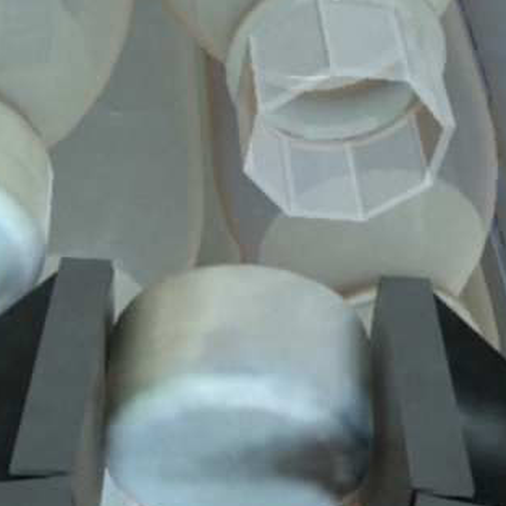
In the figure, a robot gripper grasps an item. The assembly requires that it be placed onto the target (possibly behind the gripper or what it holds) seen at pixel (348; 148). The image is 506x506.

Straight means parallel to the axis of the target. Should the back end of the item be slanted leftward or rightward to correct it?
It should be slanted rightward.
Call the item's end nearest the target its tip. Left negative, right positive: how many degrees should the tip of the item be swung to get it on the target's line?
-6°
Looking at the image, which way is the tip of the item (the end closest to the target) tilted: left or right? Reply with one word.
right
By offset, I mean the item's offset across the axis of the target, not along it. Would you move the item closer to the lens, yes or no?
Yes
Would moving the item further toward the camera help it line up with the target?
Yes
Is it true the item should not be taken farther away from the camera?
Yes
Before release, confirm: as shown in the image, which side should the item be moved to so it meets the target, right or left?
Right
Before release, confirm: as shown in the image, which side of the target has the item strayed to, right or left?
Left
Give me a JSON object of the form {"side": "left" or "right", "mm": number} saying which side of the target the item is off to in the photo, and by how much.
{"side": "left", "mm": 16.9}
